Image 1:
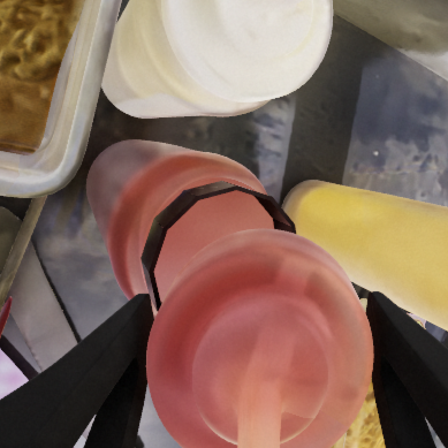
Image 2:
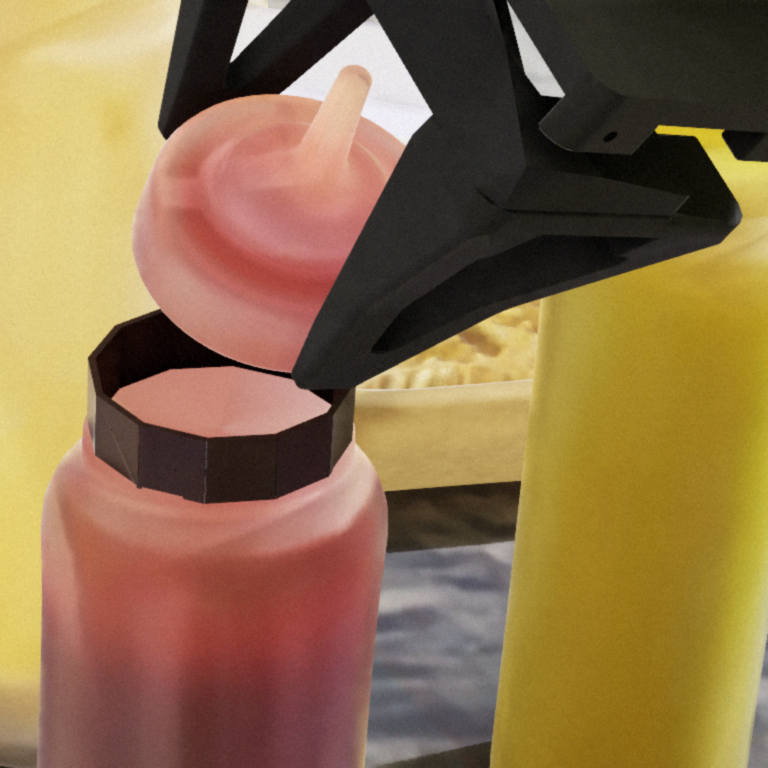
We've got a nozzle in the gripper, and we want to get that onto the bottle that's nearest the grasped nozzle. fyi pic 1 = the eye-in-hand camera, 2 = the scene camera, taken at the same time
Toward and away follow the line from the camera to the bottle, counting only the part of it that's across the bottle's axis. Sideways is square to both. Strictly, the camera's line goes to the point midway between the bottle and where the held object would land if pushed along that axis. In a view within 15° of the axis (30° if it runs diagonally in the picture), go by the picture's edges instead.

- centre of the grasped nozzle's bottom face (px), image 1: [260, 331]
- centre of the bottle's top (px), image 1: [231, 265]
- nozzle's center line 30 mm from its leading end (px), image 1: [258, 407]
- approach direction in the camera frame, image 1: [-0.44, -0.10, 0.89]
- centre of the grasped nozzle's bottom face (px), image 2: [280, 257]
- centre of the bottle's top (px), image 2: [220, 368]
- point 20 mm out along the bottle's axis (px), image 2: [225, 275]
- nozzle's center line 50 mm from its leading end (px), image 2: [353, 87]
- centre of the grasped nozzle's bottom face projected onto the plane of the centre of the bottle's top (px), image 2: [274, 356]
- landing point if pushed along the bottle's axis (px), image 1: [230, 300]
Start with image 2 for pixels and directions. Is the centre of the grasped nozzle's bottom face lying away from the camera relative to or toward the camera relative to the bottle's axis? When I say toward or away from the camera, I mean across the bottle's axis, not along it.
away
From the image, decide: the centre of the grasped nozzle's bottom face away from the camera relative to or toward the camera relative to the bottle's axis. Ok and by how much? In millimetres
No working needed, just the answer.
away, 5.4 mm
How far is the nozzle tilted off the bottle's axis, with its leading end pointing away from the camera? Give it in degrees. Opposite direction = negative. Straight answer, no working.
23
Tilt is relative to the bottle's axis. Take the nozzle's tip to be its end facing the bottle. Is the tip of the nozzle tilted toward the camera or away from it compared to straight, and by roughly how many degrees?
Away from the camera, 23°
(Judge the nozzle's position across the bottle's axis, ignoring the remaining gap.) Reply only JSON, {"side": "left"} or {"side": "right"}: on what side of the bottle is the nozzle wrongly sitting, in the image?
{"side": "right"}
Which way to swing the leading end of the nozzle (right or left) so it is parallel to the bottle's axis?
right
